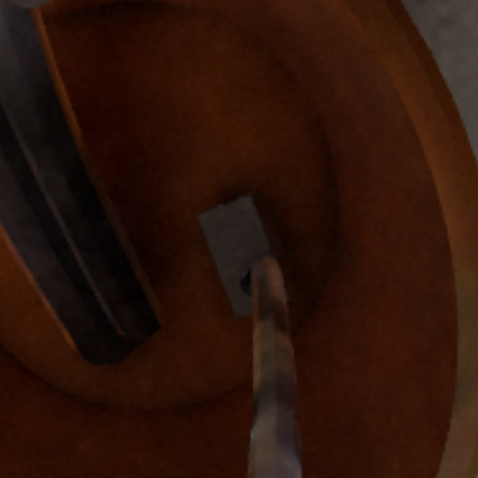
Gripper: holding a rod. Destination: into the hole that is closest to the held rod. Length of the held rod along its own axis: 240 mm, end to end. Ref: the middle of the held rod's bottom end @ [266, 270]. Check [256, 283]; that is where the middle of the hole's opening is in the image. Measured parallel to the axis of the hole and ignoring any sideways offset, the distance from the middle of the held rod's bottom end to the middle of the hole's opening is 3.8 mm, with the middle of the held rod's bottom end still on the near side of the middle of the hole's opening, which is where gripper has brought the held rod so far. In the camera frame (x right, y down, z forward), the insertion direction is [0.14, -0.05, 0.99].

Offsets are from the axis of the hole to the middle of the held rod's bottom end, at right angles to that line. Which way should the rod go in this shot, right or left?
It should go left.

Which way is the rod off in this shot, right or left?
It's off to the right.

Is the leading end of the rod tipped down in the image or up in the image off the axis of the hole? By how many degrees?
up, 7 deg

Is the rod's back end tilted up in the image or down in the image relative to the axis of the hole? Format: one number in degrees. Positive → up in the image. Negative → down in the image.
-7

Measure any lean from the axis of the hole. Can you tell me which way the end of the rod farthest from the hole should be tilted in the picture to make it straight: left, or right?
Left

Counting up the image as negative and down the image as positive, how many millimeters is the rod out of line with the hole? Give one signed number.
-5.1 mm
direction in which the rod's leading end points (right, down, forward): [0.02, -0.17, 0.98]
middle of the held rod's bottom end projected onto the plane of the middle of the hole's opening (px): [267, 269]
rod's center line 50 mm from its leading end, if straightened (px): [245, 298]
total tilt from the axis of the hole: 10 deg
